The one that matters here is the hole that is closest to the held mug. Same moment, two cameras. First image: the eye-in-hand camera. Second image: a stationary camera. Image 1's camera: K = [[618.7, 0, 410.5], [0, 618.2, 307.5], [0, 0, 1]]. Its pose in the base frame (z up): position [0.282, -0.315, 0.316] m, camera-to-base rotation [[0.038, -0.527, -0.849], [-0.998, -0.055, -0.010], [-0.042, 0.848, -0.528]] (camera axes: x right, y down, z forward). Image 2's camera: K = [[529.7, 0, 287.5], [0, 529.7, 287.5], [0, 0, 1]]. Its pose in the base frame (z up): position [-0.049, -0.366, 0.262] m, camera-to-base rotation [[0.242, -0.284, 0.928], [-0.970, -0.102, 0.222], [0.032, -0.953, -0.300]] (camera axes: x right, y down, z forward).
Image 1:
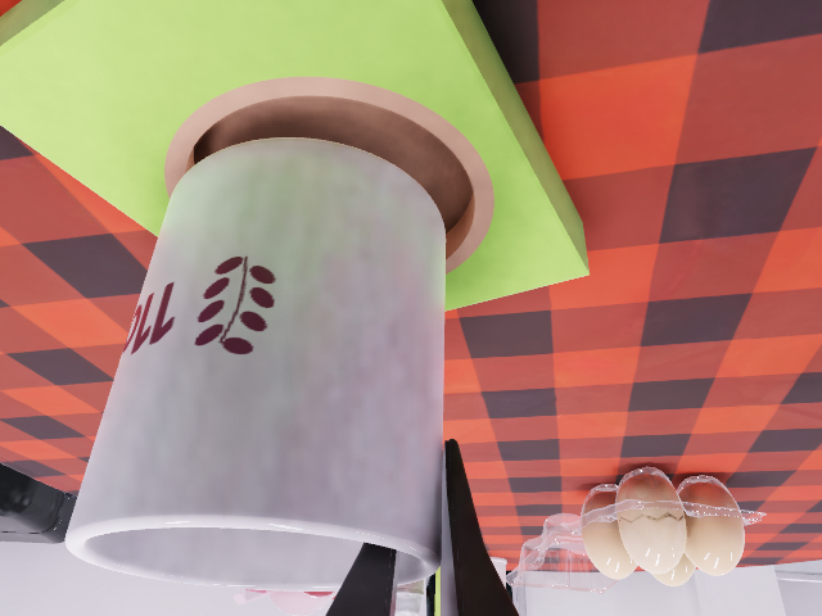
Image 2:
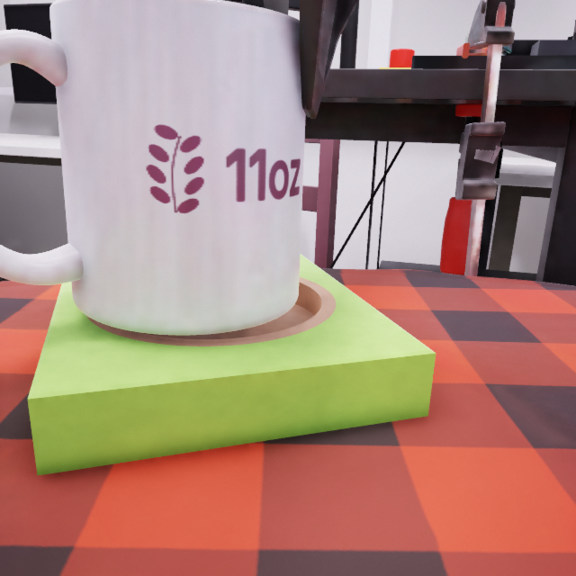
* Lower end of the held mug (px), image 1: (310, 232)
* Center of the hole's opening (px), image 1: (331, 210)
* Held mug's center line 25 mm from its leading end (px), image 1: (301, 300)
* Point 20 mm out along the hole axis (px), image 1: (323, 264)
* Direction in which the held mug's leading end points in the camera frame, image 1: [0.02, -0.85, 0.53]
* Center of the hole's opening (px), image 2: (214, 298)
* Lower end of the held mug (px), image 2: (190, 297)
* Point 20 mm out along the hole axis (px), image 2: (213, 249)
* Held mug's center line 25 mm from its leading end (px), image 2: (189, 233)
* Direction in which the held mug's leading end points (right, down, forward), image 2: [-0.05, 0.95, 0.31]
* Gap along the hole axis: 0.2 cm
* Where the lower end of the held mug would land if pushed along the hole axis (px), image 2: (190, 302)
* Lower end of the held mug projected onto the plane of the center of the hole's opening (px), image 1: (311, 226)
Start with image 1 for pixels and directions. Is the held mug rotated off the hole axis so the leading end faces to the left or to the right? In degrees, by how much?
1° left
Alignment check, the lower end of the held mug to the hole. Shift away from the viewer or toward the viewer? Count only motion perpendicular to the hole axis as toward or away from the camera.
Toward
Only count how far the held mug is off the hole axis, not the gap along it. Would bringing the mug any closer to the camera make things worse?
No
